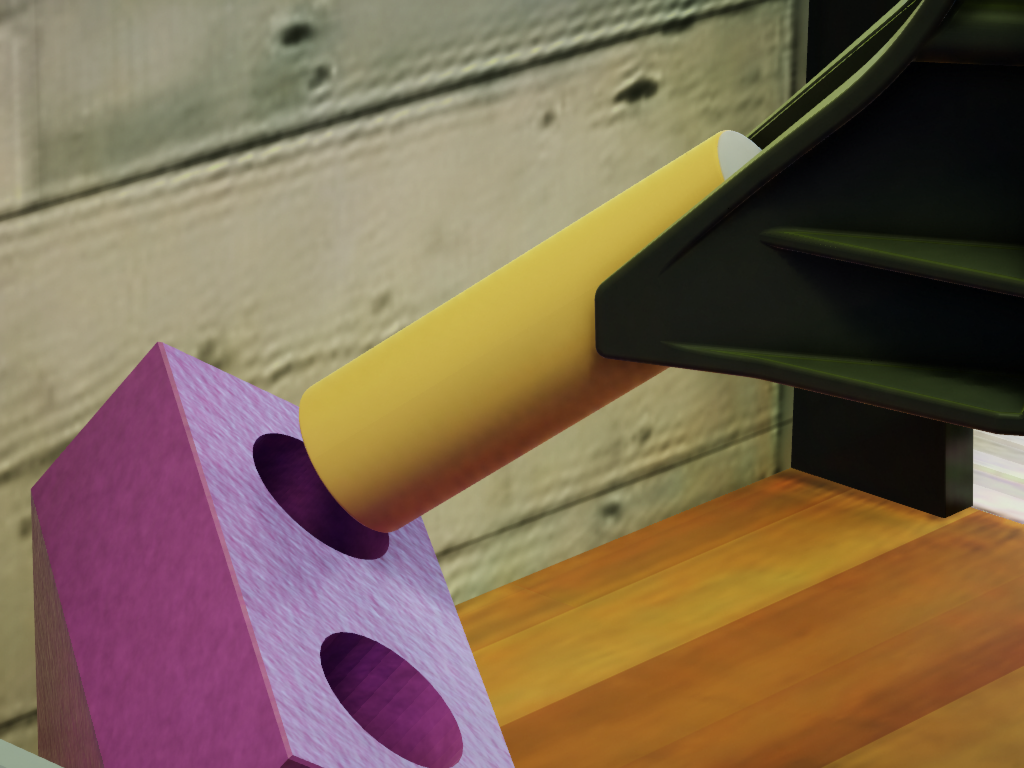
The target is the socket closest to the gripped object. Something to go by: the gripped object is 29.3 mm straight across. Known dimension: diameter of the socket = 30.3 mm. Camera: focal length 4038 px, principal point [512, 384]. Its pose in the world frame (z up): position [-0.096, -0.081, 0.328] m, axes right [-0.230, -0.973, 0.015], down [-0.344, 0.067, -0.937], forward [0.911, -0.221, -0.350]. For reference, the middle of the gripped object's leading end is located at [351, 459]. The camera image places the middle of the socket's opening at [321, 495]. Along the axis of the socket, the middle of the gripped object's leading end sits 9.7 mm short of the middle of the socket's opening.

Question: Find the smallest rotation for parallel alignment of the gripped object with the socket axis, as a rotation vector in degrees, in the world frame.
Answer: [-12, 9, 3]
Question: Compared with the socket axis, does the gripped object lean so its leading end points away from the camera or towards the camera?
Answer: away
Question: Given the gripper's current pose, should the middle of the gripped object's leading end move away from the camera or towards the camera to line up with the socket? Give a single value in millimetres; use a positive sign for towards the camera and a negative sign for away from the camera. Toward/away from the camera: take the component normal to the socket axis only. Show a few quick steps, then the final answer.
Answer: Leading end at [351, 459], socket at [321, 495]
Gap along the axis ≈ 9.7 mm
Pushed straight in, it lands at [317, 497]
Its miss has a component of 3.6 px towards the camera
Scale that way ≈ 2.36 px/mm
Offset = 3.6 / 2.36 = 1.5 mm
Final answer: -1.5
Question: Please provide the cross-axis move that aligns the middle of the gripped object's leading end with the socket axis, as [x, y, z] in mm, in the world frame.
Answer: [1.2, -0.9, -0.3]
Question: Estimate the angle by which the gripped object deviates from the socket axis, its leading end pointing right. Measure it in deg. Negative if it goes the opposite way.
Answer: -15
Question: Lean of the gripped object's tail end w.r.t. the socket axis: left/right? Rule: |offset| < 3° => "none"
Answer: right
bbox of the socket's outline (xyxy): [252, 433, 389, 559]
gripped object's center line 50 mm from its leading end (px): [576, 322]
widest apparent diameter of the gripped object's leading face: 167 px
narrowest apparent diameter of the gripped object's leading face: 74 px
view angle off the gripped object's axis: 64°
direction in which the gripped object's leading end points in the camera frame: [-0.78, 0.47, 0.40]
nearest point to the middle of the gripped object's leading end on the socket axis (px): [355, 458]
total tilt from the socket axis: 15°
